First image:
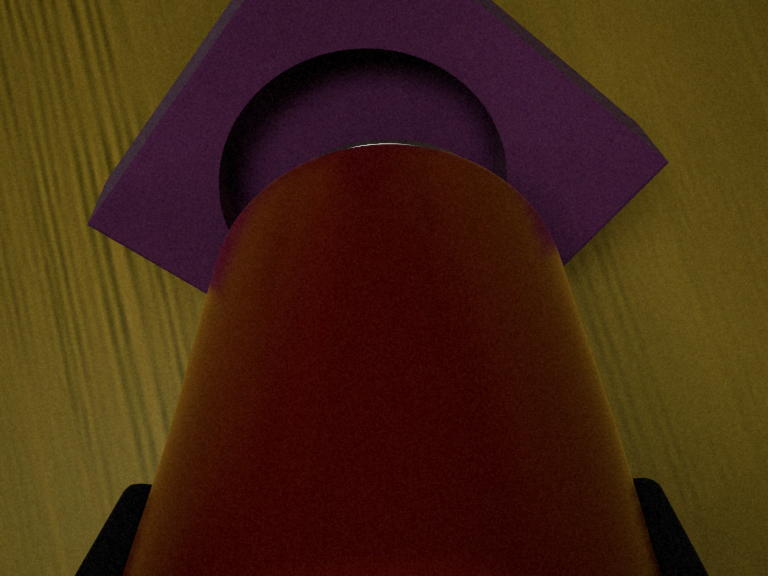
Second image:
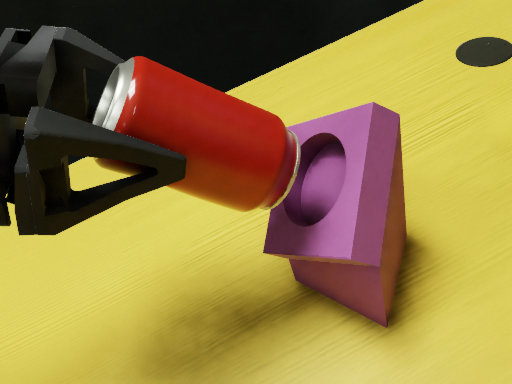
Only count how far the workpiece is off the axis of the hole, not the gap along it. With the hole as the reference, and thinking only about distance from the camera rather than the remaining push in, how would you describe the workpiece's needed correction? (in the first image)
Closer to the camera
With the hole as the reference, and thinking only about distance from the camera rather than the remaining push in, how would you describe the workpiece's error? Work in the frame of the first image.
Further from the camera than the target
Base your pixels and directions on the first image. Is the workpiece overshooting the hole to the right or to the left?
right
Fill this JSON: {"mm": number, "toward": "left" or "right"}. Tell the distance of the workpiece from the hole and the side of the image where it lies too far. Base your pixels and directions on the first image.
{"mm": 3, "toward": "right"}
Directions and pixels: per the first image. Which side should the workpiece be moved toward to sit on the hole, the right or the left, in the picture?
left
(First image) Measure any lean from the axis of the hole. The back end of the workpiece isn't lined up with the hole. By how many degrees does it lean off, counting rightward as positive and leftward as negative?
-4.0°
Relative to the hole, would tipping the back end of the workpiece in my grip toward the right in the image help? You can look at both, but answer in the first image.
Yes
